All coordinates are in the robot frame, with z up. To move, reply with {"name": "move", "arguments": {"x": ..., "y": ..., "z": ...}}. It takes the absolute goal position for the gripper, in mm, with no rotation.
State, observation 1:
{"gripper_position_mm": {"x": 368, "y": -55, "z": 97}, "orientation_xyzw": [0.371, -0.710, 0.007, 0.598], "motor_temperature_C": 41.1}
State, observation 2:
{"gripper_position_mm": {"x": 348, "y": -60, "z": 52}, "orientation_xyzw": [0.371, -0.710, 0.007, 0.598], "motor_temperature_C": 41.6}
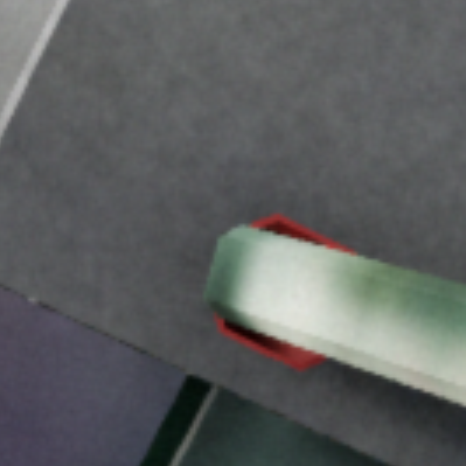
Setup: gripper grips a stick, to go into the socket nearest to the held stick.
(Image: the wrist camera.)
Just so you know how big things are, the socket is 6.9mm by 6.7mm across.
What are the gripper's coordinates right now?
{"x": 348, "y": -60, "z": 52}

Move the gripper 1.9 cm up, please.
{"name": "move", "arguments": {"x": 348, "y": -60, "z": 71}}
